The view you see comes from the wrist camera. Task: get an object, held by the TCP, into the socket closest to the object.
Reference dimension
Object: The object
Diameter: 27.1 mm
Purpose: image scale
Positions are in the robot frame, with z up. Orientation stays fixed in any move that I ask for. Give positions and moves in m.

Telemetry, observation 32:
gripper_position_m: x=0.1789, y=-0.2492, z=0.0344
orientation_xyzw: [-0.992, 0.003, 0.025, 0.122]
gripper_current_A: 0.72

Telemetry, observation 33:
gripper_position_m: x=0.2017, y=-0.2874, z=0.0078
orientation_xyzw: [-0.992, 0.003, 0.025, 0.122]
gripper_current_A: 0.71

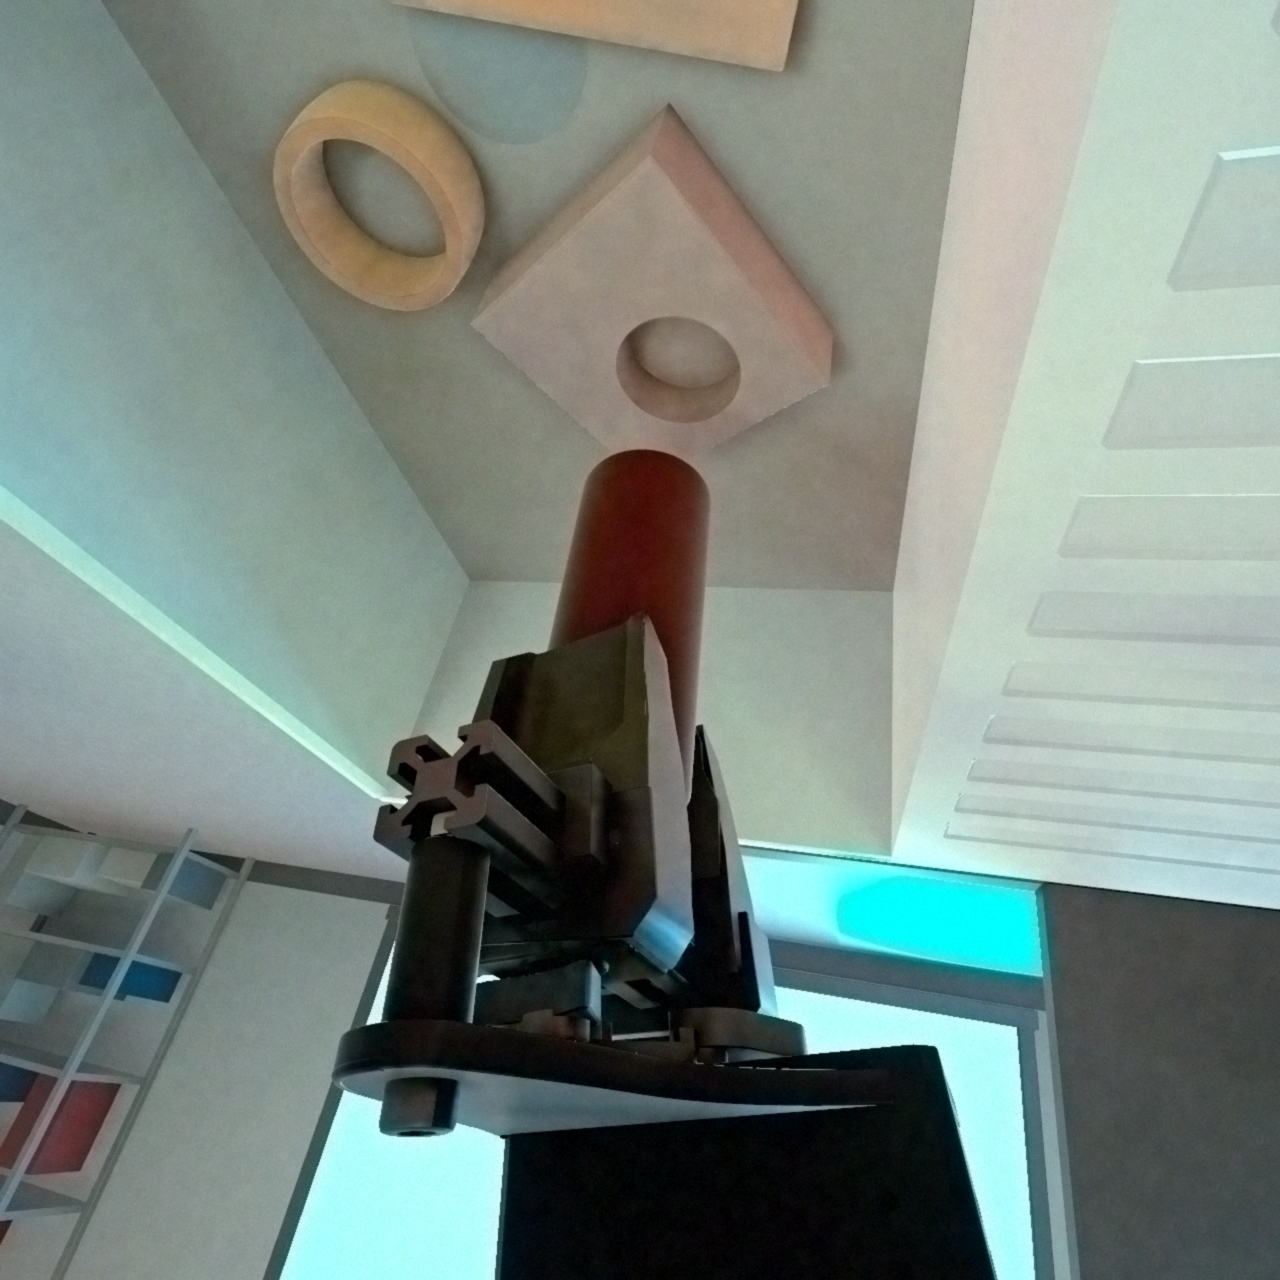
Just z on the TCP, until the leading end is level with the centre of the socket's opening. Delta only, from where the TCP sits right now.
x=0.0000, y=0.0000, z=-0.0323
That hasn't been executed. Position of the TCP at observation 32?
x=0.1789, y=-0.2492, z=0.0344
